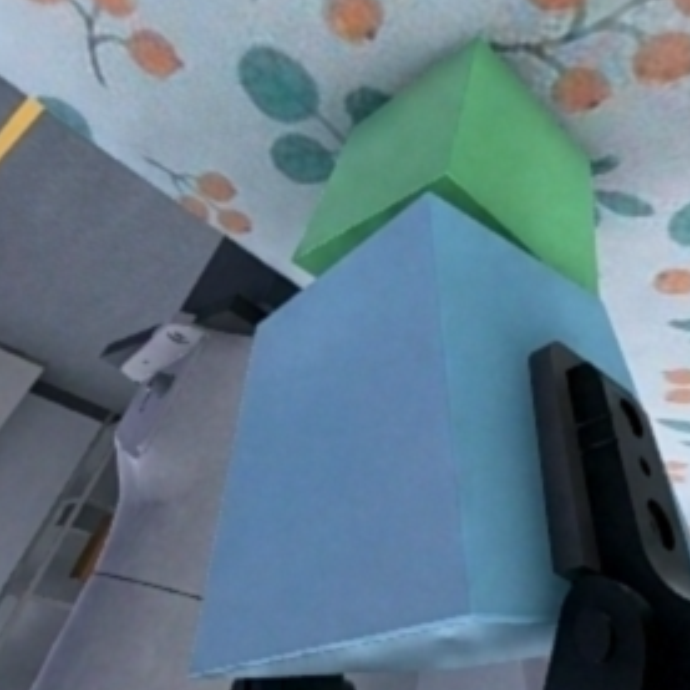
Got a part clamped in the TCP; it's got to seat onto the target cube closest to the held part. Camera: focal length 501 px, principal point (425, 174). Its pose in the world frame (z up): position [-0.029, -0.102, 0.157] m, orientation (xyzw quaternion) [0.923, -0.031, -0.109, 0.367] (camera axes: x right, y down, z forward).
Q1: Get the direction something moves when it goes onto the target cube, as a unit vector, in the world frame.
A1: [0.00, 0.00, -1.00]

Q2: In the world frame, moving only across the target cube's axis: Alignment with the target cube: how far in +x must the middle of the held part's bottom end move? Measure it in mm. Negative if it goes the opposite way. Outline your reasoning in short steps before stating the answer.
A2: Move right ≈ 0.8 mm, along [0.97, -0.23, 0.00]
Move away from the camera ≈ 7.3 mm, along [-0.23, -0.97, 0.00]
x: 0.8 × 0.97 + 7.3 × -0.23 = -0.9 mm
Answer: -0.9

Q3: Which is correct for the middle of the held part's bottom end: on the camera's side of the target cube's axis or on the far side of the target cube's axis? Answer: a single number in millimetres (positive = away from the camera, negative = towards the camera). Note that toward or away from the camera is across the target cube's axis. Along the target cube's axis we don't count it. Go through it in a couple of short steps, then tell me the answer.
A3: Leading end at (432, 312), target cube at (440, 287)
Gap along the axis ≈ 13.3 mm
Pushed straight on, it lands at (439, 273)
Its miss has a component of 13.4 px towards the camera
Scale that way ≈ 1.84 px/mm
Offset = 13.4 / 1.84 = 7.3 mm
Answer: -7.3

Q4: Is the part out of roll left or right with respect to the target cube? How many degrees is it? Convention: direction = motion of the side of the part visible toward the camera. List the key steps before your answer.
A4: Across its leading end, its midline runs from (355, 360) to (528, 252)
Matched to the target cube, that would run from (352, 359) to (531, 254)
So it's rolled about 2° left
Answer: Left, 2 degrees

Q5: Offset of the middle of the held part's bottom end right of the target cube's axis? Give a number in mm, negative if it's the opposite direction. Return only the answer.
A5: -0.8

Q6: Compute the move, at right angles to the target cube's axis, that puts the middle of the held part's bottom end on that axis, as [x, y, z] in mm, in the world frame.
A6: [-0.9, -7.3, 0.0]

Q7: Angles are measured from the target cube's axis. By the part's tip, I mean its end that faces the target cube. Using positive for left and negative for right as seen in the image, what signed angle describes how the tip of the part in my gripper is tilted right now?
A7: 14°

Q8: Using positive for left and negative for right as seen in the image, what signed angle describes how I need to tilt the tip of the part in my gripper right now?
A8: -14°

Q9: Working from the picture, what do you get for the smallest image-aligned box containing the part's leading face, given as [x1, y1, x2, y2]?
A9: [256, 188, 604, 388]

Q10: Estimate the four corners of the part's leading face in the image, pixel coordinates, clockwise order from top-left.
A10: (256, 325), (427, 188), (604, 300), (435, 388)

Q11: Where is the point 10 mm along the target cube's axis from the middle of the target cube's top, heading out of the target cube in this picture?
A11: (434, 315)

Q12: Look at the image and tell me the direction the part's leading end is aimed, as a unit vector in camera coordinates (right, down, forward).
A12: [-0.07, -0.68, 0.73]
